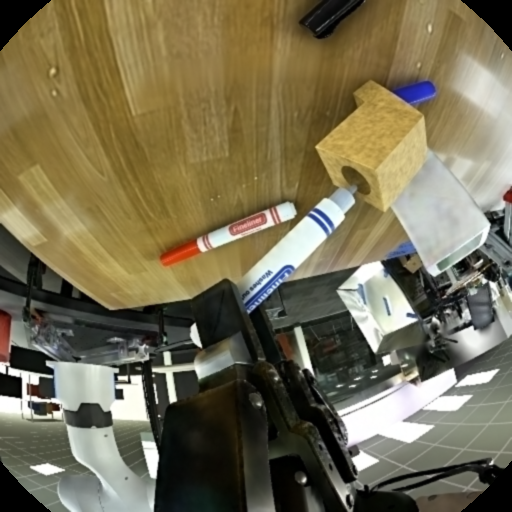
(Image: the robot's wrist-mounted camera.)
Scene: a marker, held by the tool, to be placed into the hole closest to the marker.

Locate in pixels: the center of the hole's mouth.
(355, 180)
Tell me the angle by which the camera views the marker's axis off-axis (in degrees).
62
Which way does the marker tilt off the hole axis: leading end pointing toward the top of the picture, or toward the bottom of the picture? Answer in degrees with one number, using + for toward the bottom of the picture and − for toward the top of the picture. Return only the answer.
0
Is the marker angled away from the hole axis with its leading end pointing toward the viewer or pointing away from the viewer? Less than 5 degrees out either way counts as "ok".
ok
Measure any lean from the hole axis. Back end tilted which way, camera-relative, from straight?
Toward the camera.
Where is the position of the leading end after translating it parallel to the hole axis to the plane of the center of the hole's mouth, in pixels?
(358, 183)
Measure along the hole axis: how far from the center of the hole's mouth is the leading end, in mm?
2.1 mm
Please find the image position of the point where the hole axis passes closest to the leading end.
(353, 183)
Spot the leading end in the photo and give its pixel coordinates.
(356, 186)
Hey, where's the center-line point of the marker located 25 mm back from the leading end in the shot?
(324, 218)
